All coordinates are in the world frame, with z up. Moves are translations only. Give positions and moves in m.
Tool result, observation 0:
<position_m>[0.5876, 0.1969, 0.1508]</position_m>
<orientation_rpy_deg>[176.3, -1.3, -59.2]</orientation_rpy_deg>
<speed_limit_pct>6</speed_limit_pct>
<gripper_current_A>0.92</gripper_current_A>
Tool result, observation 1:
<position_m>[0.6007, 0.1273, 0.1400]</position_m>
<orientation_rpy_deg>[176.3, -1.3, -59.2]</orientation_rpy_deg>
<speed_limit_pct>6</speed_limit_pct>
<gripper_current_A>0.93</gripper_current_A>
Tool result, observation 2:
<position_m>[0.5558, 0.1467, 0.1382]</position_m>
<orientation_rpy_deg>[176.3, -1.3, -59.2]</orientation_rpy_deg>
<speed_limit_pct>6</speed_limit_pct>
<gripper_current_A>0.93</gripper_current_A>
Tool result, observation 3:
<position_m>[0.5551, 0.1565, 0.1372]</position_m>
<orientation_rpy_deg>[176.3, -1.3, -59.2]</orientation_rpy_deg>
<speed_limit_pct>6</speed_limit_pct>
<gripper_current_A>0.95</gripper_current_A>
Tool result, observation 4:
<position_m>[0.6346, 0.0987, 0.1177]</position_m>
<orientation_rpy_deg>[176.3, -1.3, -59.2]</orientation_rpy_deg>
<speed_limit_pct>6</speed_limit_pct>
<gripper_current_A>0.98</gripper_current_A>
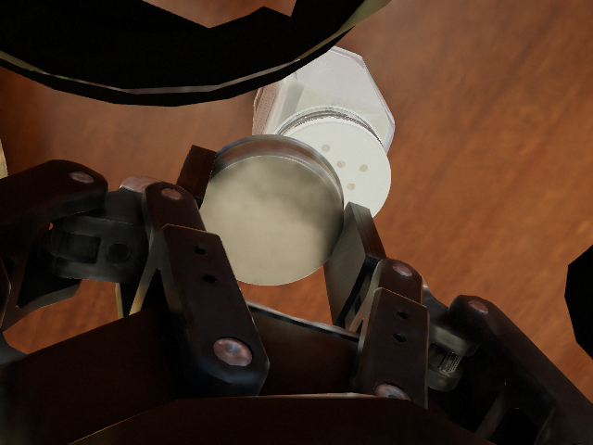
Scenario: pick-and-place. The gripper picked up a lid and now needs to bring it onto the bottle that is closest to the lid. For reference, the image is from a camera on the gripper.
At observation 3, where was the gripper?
[0.5551, 0.1565, 0.1372]
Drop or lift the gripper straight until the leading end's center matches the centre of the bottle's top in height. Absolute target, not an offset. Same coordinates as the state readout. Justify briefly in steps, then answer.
Now at [0.6346, 0.0987, 0.1177]
Move by [0.0000, 0.0000, -0.0127]
x: 0.6346 + 0.0000 = 0.6346
y: 0.0987 + 0.0000 = 0.0987
z: 0.1177 - 0.0127 = 0.1050
=> [0.6346, 0.0987, 0.1050]
